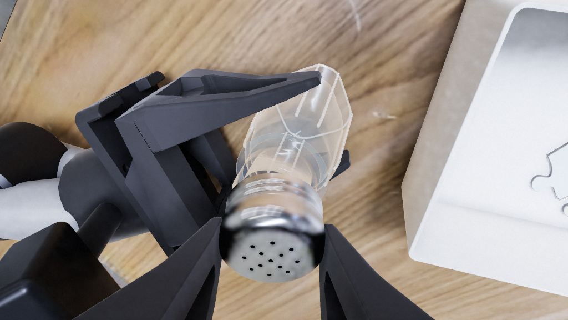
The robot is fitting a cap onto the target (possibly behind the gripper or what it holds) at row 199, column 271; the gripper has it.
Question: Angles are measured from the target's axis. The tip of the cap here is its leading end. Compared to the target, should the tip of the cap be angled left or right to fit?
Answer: Right.
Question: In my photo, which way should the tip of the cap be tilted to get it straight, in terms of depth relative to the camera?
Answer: Away from the camera
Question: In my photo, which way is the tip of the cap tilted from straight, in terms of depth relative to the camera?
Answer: Toward the camera
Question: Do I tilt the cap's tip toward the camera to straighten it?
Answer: No.
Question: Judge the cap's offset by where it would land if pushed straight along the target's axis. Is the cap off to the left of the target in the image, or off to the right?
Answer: It's off to the right.
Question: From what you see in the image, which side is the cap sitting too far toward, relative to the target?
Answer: The right
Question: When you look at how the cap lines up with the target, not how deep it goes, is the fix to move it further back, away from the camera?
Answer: Yes
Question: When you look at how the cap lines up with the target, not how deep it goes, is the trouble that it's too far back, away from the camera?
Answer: No
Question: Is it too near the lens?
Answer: Yes
